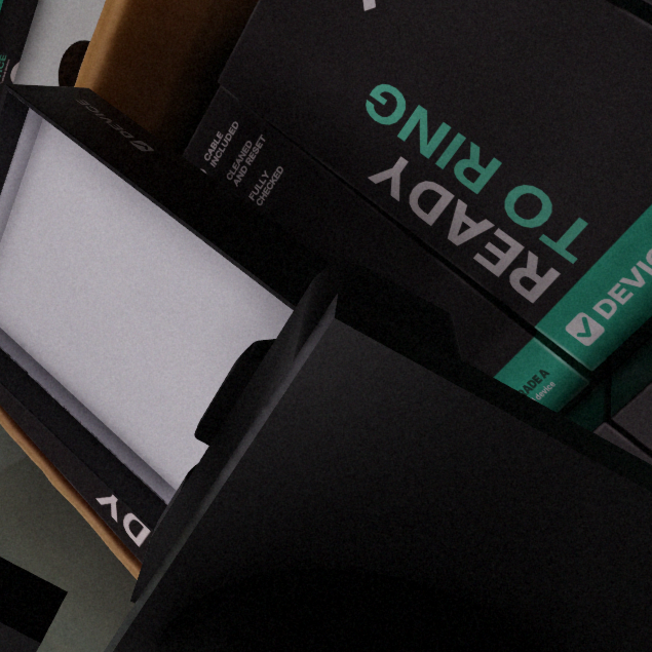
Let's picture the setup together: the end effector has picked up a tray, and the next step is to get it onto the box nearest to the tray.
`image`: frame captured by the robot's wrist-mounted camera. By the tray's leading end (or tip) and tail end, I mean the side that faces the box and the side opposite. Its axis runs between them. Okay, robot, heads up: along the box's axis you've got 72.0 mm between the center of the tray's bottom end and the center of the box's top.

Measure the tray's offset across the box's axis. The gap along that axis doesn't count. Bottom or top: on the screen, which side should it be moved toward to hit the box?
bottom

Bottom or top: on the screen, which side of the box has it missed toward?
top
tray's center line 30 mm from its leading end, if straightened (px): [179, 378]
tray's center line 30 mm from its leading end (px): [181, 379]
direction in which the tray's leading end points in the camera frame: [0.46, -0.20, 0.87]
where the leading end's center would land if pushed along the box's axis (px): [311, 298]

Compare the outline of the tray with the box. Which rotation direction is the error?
Counterclockwise

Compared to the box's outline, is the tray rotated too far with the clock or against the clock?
against
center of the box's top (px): [320, 307]

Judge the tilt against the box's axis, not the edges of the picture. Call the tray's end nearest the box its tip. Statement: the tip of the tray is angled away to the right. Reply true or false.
false
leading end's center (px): [228, 348]
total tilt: 2 deg
